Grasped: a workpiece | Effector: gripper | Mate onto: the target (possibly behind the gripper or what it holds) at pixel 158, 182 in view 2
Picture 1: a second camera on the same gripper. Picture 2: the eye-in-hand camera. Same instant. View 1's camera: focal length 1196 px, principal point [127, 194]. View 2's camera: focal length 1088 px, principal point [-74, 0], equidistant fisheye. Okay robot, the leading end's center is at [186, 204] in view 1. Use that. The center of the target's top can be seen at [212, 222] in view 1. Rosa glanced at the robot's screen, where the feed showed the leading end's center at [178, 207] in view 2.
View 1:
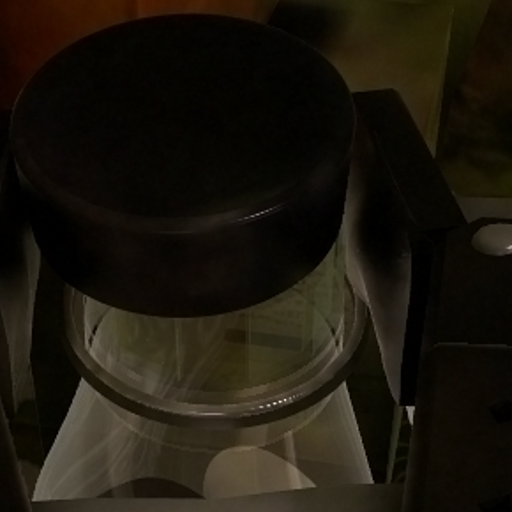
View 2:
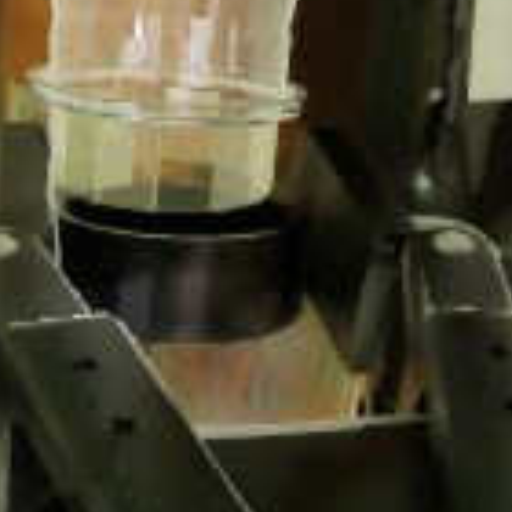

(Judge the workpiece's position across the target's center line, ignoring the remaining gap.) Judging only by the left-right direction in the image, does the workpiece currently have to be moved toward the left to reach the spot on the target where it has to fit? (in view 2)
Yes
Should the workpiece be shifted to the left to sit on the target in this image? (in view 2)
Yes
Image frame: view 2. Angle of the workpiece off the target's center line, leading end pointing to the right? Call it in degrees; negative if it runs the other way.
-3
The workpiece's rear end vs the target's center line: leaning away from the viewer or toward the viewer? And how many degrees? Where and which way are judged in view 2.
3° toward
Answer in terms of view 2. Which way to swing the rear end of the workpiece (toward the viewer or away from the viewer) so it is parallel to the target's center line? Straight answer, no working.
Away
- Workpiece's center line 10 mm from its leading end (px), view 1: [181, 141]
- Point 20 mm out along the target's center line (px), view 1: [212, 89]
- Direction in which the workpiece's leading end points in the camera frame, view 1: [0.09, 0.74, 0.67]
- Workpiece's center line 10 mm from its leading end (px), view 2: [175, 271]
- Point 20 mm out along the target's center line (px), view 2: [145, 309]
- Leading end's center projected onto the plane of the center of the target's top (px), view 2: [181, 184]
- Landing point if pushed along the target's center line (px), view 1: [186, 226]
